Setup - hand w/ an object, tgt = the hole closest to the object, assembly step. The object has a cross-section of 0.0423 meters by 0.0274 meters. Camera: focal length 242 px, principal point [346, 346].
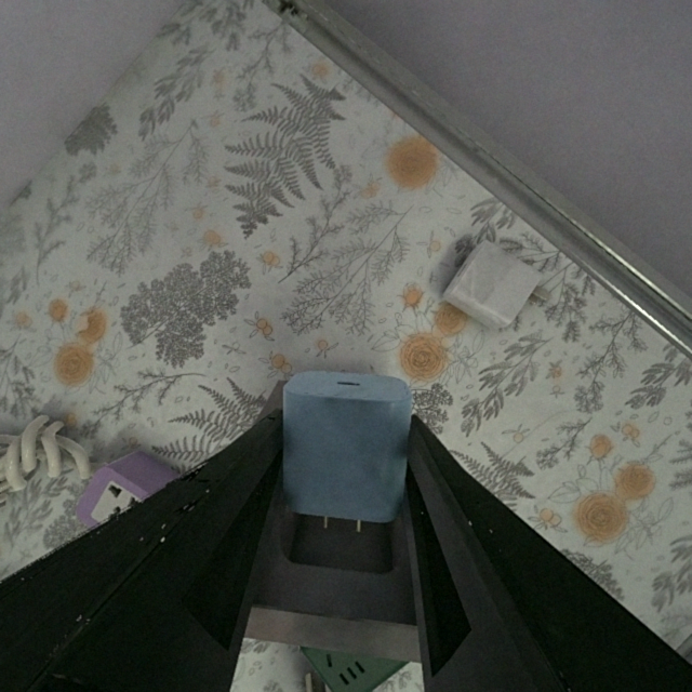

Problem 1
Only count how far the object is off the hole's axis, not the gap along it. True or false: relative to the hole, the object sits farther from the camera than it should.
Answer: False
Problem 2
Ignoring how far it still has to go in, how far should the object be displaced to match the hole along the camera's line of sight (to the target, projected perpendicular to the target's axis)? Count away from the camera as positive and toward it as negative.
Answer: +2.8 mm
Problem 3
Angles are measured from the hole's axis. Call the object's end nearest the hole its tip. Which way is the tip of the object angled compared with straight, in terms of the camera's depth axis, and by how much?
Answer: Toward the camera, 18.1°
